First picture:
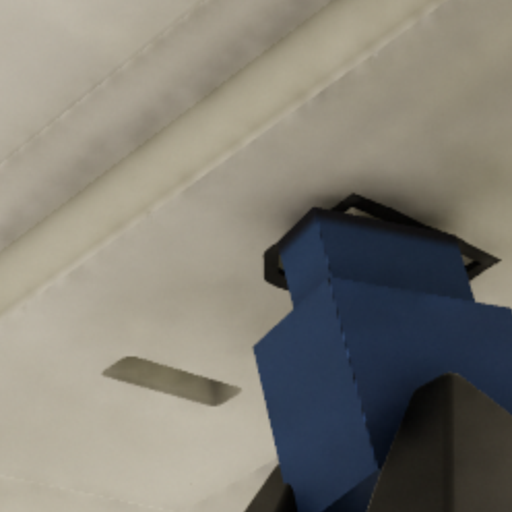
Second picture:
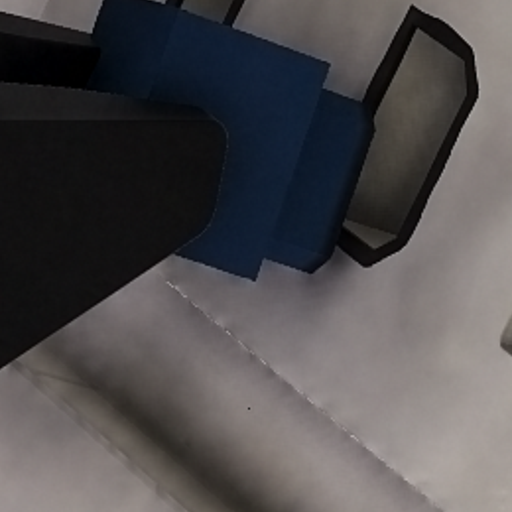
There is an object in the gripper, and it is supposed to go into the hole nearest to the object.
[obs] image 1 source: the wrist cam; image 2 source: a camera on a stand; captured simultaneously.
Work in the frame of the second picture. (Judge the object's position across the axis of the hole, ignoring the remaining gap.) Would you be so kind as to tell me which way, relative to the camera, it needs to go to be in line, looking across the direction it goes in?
Toward the camera

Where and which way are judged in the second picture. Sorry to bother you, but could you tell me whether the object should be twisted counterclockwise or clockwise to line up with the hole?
Clockwise

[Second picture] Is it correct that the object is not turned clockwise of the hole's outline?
Yes

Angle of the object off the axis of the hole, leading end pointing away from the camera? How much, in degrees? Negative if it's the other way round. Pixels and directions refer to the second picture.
-1

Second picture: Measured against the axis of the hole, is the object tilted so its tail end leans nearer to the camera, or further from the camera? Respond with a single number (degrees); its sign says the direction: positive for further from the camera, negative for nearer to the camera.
+1

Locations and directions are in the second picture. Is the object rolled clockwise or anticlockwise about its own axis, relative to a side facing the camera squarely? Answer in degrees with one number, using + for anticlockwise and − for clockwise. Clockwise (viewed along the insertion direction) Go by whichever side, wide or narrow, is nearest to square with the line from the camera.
+1

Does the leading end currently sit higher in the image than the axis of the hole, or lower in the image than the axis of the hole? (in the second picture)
Lower

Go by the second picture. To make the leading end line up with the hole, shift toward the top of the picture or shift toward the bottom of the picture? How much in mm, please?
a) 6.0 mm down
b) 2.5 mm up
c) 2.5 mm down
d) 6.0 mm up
d

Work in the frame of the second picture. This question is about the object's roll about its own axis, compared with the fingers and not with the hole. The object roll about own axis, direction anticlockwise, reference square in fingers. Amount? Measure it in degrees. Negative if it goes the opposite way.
+13

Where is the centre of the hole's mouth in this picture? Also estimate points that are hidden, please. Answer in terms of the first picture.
[373, 265]

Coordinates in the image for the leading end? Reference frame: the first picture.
[361, 244]

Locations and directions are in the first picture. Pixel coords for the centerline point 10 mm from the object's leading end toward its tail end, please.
[387, 338]

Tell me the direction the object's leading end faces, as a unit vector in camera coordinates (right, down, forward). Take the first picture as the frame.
[-0.22, -0.87, 0.44]

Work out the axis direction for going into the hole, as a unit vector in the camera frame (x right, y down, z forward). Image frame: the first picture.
[-0.19, -0.88, 0.43]

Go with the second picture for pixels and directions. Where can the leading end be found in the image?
[329, 186]

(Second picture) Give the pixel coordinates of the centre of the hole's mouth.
[399, 141]

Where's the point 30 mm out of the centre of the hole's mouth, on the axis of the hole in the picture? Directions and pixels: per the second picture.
[148, 57]

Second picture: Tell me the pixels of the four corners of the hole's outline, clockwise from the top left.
[412, 23], [478, 70], [385, 261], [320, 211]

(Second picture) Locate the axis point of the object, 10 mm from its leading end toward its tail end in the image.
[246, 157]

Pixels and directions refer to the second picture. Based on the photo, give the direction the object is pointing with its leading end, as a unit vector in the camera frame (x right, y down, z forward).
[0.69, 0.31, 0.65]

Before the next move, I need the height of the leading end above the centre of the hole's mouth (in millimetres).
2.0

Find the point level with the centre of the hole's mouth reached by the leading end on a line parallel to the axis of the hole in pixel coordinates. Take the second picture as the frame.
[345, 191]

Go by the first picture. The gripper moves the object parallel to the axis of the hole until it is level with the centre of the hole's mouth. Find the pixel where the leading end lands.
[357, 226]
